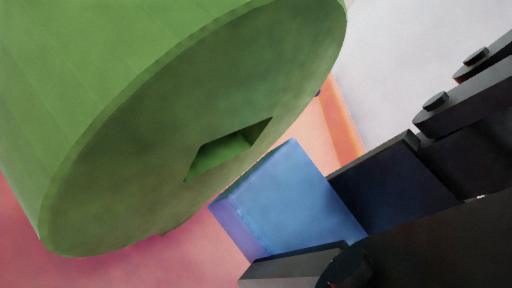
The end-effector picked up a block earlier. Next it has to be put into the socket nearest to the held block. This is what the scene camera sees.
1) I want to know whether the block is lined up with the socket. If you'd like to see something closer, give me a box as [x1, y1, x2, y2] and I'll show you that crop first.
[130, 18, 400, 288]
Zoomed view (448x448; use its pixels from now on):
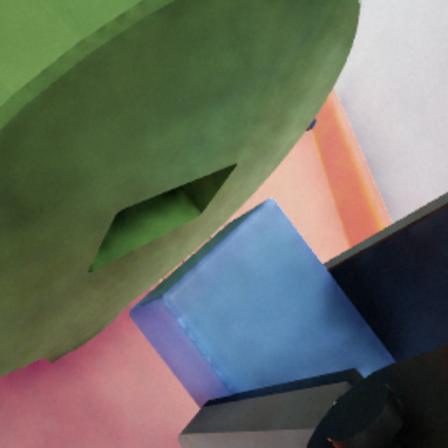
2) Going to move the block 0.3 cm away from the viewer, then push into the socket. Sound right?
Not yet. Tilt the block's back end 4° to the right and 15° toward the viewer, pivoting on its leading end. Turn it 11° clockwise, as seen from its back end. Then make that move, and slide it straight in.
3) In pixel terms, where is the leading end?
(201, 250)
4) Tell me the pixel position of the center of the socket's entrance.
(168, 214)
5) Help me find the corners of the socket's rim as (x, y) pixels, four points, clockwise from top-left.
(118, 211), (239, 161), (200, 215), (84, 275)
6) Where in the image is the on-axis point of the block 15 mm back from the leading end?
(254, 320)
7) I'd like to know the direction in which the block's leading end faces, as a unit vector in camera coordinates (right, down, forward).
[-0.60, -0.80, -0.02]
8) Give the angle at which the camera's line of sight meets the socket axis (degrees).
73
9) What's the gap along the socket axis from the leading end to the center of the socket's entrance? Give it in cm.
1.0 cm
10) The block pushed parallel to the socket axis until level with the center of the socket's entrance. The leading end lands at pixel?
(166, 210)
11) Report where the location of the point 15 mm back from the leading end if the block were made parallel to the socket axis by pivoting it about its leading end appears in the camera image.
(262, 319)
